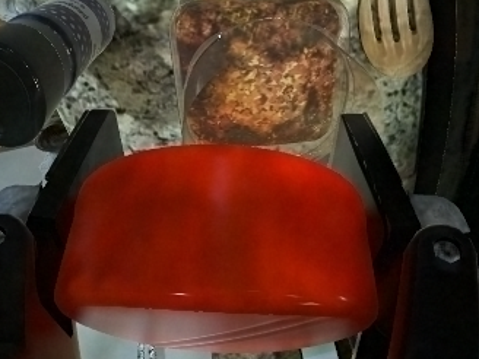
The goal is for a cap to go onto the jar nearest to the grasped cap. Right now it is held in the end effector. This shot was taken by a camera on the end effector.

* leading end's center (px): (219,232)
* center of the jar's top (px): (289,146)
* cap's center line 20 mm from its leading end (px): (214,329)
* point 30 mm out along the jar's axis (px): (326,245)
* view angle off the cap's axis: 64°
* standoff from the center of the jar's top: 19 mm
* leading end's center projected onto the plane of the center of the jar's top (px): (214,174)
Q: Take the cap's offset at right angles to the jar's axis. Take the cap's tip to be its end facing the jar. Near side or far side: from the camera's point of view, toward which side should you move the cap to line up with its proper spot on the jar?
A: Near side
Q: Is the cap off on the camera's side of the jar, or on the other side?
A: the other side
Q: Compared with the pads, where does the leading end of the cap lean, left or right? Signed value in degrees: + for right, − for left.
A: 0
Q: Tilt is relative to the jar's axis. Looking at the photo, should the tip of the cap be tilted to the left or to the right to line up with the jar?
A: To the left.
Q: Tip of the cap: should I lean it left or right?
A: Left.
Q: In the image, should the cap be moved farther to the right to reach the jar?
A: Yes
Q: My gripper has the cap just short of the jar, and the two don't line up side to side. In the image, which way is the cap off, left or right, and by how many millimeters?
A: Left, 19 mm
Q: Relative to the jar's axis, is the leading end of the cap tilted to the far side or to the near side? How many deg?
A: near side, 13°
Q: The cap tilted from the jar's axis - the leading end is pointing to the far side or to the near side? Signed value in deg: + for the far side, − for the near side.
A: -13
